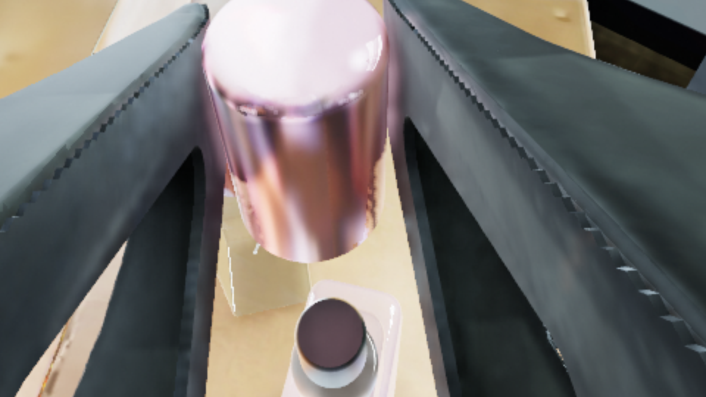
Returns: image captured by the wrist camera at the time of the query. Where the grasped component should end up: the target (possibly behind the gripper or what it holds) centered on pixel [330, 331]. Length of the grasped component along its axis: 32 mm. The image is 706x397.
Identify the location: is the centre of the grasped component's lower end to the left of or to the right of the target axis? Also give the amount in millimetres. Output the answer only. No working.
left, 0.1 mm
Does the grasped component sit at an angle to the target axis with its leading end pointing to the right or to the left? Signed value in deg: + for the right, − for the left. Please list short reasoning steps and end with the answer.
Leading end at (312, 195)
30 mm back along its center line: (294, 35)
If it were straight, that would be at (293, 48)
The difference has a component of 2.8 px to the right
At about 10.13 px/mm, that's 2.8 / 10.13 = 0.3 mm
Its rear end leans asin(0.3 / 30) = 1° that way, so its leading end points to the left
So: -1
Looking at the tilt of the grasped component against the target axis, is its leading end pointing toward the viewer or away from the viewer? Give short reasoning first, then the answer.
Leading end at (312, 195)
30 mm back along its center line: (294, 35)
If it were straight, that would be at (293, 48)
The difference has a component of 13.8 px away from the viewer
At about 7.63 px/mm, that's 13.8 / 7.63 = 1.8 mm
Its rear end leans asin(1.8 / 30) = 3° that way, so its leading end points toward the viewer
So: toward
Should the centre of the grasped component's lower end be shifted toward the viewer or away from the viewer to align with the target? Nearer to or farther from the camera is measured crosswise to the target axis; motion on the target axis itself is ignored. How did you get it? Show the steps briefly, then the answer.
Leading end at (312, 195), target at (330, 331)
Gap along the axis ≈ 32.0 mm
Pushed straight on, it lands at (324, 286)
Its miss has a component of 45.9 px away from the viewer
Scale that way ≈ 6.26 px/mm
Offset = 45.9 / 6.26 = 7.3 mm
So: toward
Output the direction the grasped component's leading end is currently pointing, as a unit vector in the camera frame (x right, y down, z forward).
[0.03, 0.71, 0.70]
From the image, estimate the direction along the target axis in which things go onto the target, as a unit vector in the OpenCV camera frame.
[0.03, 0.67, 0.74]
